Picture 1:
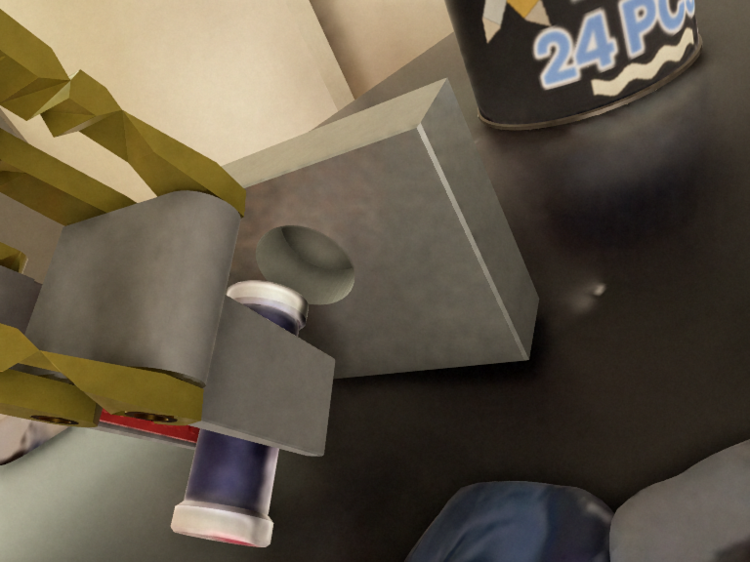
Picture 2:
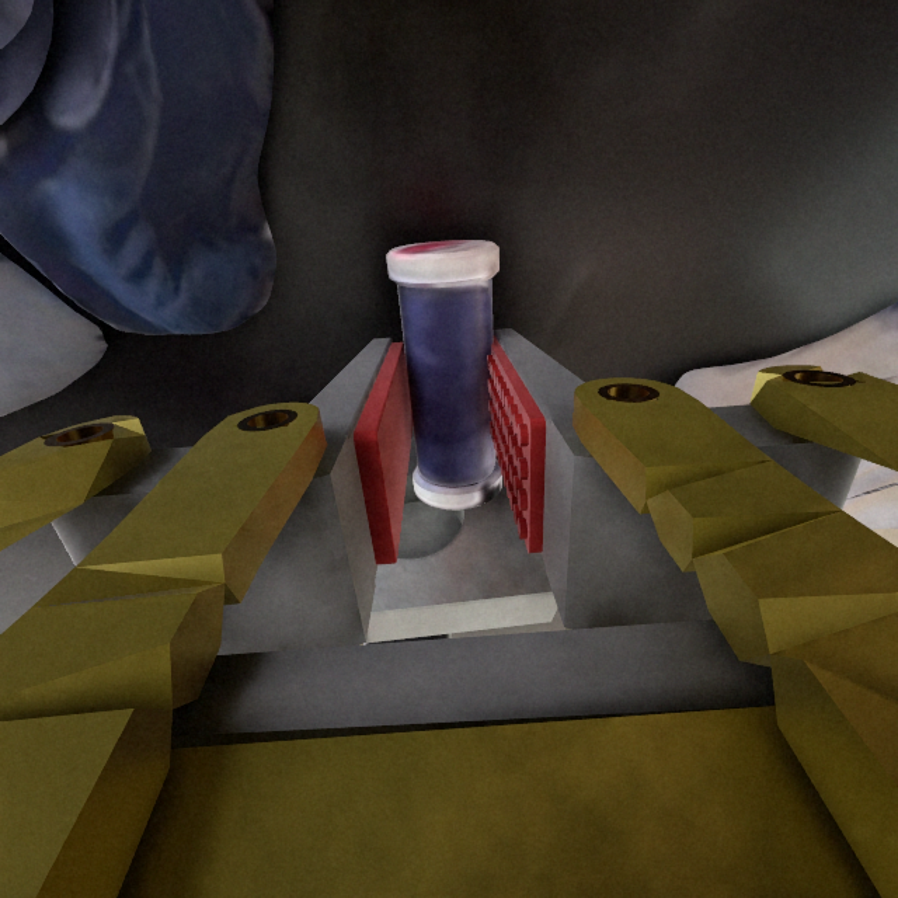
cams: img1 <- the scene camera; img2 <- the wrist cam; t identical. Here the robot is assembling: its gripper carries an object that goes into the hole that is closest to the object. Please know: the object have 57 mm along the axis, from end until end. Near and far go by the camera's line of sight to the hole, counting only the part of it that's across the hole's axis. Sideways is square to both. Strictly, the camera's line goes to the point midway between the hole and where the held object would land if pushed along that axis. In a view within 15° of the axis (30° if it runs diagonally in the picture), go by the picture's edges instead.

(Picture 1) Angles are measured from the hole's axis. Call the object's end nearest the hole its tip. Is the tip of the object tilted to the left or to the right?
The tip is tilted to the left.
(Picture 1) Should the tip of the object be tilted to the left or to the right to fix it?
The tip should be tilted to the right.
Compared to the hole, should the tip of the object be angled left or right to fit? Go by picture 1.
Right.
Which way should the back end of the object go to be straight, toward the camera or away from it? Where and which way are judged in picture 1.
Toward the camera, by 12.1°.
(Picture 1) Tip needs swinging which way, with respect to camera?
Away from the camera.
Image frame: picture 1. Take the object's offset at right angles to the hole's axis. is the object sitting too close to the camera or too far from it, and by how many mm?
too far from the camera, 13 mm
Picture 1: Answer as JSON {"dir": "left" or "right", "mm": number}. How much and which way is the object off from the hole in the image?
{"dir": "left", "mm": 3}
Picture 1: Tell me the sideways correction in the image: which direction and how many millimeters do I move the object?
Right, 3 mm
